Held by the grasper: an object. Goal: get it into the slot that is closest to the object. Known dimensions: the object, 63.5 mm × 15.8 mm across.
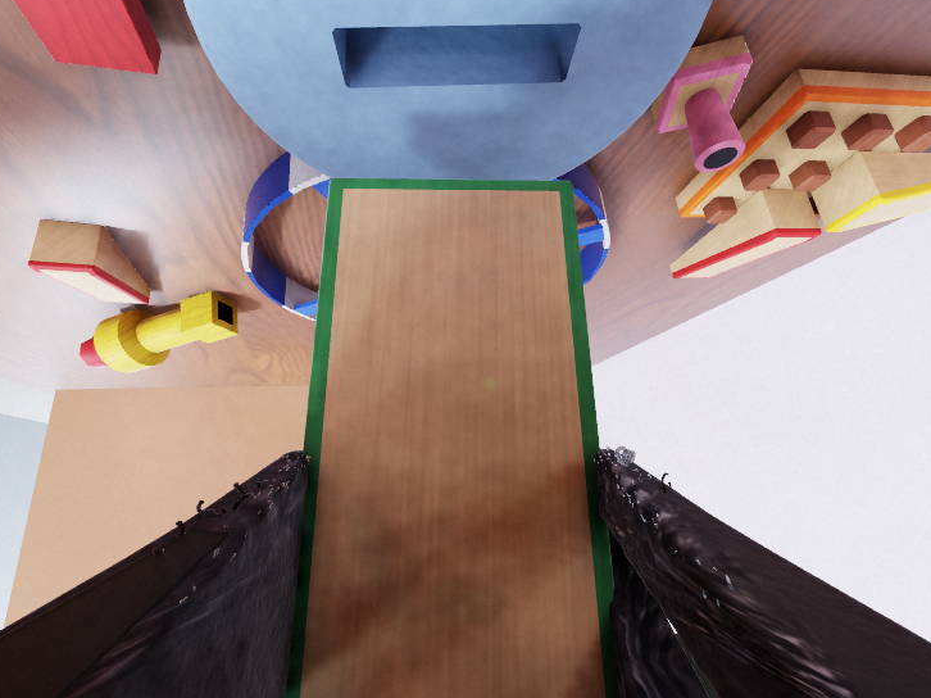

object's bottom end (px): [452, 195]
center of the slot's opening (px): [458, 57]
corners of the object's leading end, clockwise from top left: [328, 175], [573, 178], [558, 213], [343, 211]
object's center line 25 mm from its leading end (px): [452, 277]
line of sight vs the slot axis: 39°
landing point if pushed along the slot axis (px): [443, 94]
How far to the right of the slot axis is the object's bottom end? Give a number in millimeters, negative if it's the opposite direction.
-5.3
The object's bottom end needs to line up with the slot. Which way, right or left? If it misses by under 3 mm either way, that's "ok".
right
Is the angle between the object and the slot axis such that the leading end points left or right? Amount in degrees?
4° right
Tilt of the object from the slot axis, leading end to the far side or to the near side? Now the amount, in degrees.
1° to the near side
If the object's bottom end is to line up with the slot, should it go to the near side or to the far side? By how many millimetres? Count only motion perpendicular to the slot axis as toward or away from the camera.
11.4 mm to the near side
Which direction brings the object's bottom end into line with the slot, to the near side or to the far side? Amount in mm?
11.4 mm to the near side
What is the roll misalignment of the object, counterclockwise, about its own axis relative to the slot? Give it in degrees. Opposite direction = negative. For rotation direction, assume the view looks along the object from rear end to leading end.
0
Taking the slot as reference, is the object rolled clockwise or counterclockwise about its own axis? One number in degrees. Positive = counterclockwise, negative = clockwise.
0
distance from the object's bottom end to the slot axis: 12.6 mm
